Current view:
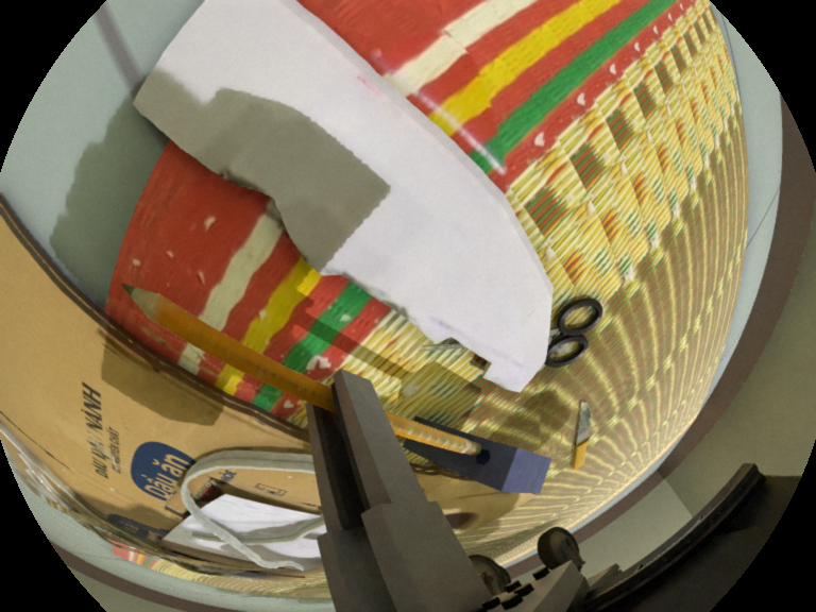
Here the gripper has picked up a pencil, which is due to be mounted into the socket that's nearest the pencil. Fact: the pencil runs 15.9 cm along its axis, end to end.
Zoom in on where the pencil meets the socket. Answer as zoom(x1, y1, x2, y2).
zoom(410, 390, 520, 500)
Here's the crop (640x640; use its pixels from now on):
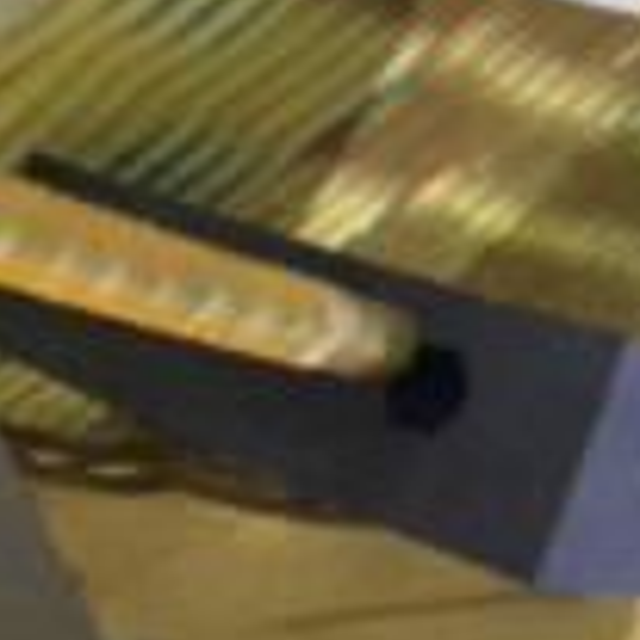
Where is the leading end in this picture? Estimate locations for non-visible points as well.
[387, 345]
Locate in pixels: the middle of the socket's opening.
[425, 389]
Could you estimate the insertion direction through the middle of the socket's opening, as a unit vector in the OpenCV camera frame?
[0.70, 0.50, 0.50]
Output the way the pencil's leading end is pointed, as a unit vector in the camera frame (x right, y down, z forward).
[0.70, 0.49, 0.52]
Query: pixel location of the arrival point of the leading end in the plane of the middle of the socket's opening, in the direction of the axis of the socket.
[404, 350]
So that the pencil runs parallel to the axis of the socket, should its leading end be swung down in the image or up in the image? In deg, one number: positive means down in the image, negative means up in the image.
1
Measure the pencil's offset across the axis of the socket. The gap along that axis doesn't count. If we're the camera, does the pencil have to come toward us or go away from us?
toward us
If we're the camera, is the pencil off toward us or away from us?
away from us
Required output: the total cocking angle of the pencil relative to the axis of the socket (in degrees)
1°
